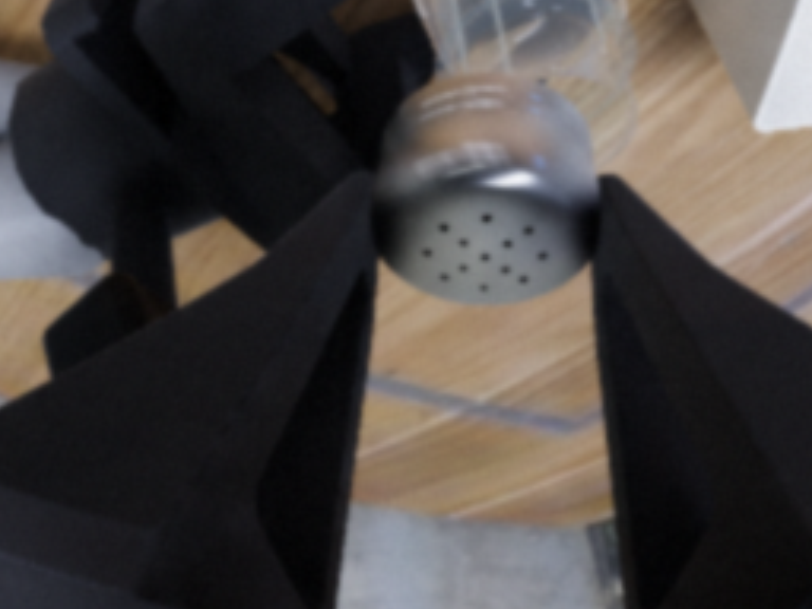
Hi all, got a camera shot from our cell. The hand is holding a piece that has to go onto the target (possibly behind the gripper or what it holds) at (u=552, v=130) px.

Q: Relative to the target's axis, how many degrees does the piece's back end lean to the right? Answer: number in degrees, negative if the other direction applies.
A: -6

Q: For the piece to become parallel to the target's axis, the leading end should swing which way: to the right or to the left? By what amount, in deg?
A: 6° left

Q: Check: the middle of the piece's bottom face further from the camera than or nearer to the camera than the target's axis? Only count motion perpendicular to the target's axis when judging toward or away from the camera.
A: nearer

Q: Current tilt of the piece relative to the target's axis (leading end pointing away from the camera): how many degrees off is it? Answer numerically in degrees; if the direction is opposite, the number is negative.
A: 6

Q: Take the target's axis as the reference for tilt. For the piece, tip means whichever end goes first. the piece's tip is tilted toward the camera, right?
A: no
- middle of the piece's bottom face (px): [487, 153]
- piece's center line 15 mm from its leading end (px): [486, 224]
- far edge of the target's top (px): [559, 184]
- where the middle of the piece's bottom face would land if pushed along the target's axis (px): [483, 128]
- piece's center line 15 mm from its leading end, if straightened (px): [498, 229]
